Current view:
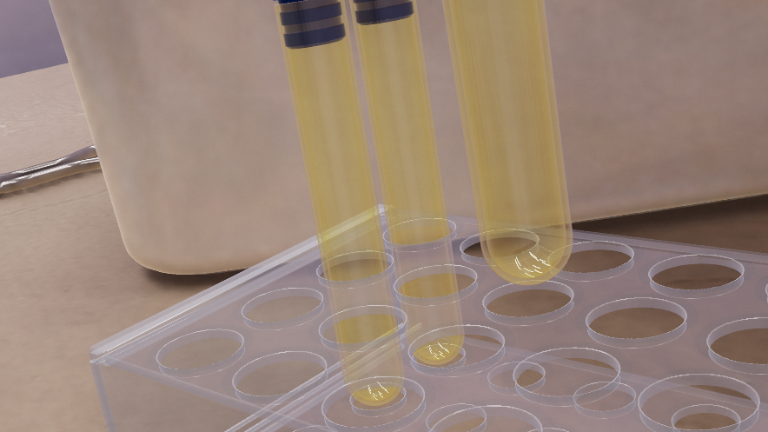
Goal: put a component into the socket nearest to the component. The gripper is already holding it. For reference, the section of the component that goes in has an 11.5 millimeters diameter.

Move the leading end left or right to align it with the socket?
right
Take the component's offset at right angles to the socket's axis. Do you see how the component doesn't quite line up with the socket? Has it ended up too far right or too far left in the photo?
It's ended up too far left.
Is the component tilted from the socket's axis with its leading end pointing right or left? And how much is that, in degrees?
right, 1°
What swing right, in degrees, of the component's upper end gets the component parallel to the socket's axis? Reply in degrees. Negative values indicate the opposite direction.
1
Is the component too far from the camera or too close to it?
Too close to the camera, by 2.1 mm.
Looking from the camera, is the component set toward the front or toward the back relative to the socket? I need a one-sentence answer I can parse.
It is set toward the front.
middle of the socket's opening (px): [565, 370]
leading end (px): [532, 281]
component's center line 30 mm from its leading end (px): [499, 49]
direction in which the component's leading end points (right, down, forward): [0.19, 0.93, 0.32]
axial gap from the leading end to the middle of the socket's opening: 14.1 mm
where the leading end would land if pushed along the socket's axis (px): [544, 380]
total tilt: 1°
